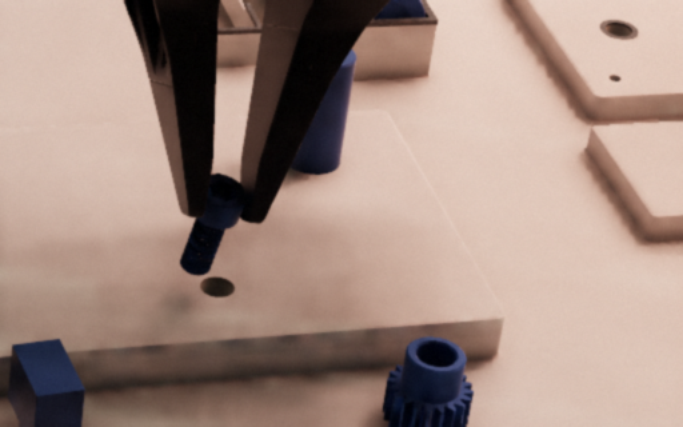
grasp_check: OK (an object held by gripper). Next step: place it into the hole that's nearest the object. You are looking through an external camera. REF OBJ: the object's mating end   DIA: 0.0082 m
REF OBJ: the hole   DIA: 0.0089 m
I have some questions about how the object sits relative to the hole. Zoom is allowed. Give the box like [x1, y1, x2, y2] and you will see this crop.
[120, 150, 290, 320]
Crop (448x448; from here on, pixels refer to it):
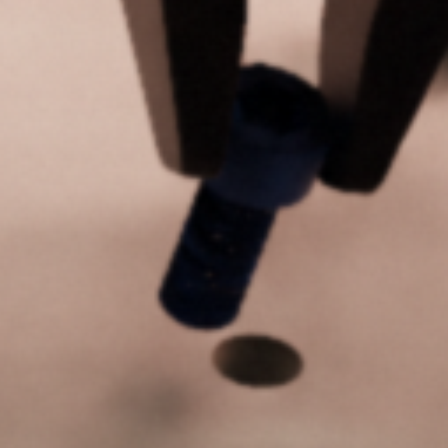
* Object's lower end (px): (197, 305)
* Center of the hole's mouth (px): (256, 360)
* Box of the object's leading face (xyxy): [157, 275, 237, 335]
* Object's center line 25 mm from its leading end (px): (267, 129)
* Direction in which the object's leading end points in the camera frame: [-0.31, 0.70, 0.64]
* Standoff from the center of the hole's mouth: 6 mm
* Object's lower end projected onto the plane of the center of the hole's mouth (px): (191, 355)
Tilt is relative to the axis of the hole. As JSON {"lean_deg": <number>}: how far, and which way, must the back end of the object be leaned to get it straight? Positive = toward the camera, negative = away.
{"lean_deg": -8}
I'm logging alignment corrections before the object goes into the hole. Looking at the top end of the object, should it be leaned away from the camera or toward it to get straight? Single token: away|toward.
away
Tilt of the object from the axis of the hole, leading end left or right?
Left
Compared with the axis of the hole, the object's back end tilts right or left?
Right
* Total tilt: 14°
